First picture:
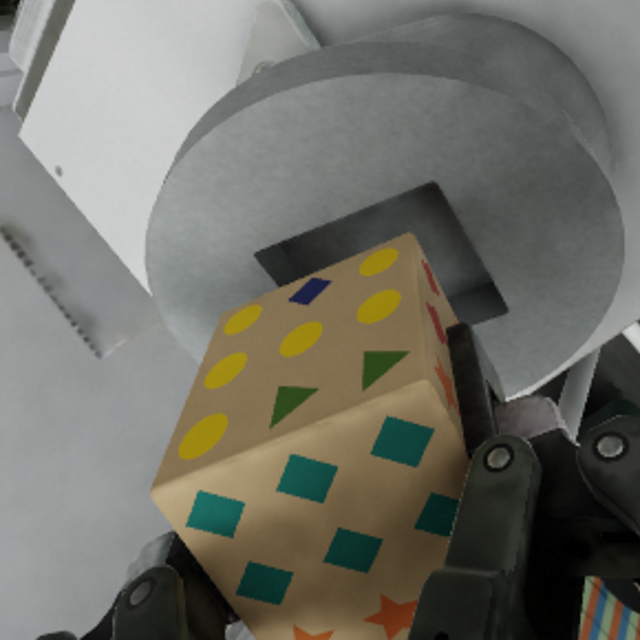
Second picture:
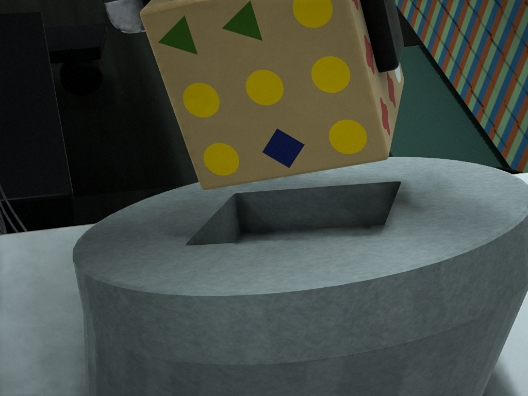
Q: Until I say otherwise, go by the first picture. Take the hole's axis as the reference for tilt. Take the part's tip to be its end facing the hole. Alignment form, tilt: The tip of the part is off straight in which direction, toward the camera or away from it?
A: The tip is off straight by 15° away from the camera.
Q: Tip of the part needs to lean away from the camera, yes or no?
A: No
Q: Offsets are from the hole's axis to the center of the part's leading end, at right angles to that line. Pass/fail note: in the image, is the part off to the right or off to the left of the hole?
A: Off to the left
